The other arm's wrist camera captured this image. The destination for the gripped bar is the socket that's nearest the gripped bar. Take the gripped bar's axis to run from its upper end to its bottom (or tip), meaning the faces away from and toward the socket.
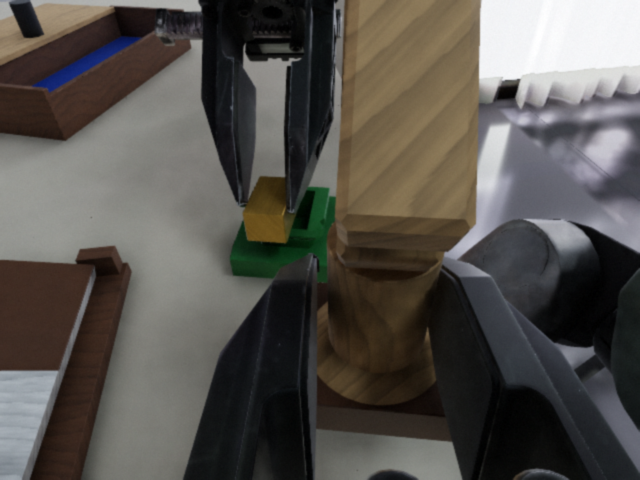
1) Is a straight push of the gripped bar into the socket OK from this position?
Not yet. Turn the gripped bar 2 degrees anticlockwise, as seen from its upper end. Shift the gripped bar 7.7 mm to the right and 11.1 mm further from the camera. Then guide it straight in.

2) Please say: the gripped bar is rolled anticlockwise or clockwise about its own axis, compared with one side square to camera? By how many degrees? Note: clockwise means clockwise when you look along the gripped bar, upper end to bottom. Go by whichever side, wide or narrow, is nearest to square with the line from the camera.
18 degrees clockwise

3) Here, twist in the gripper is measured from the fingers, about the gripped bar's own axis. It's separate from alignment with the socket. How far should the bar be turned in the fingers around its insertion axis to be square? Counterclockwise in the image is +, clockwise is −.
3°

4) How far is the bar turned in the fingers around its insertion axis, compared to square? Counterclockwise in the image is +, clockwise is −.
-3°
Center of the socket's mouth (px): (291, 208)
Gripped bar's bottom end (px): (274, 222)
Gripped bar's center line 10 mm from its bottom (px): (271, 202)
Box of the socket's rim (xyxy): [264, 188, 315, 229]
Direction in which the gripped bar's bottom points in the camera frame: [0.04, 0.76, 0.65]
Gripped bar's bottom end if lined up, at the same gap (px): (291, 204)
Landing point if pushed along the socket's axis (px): (274, 226)
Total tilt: 2 degrees
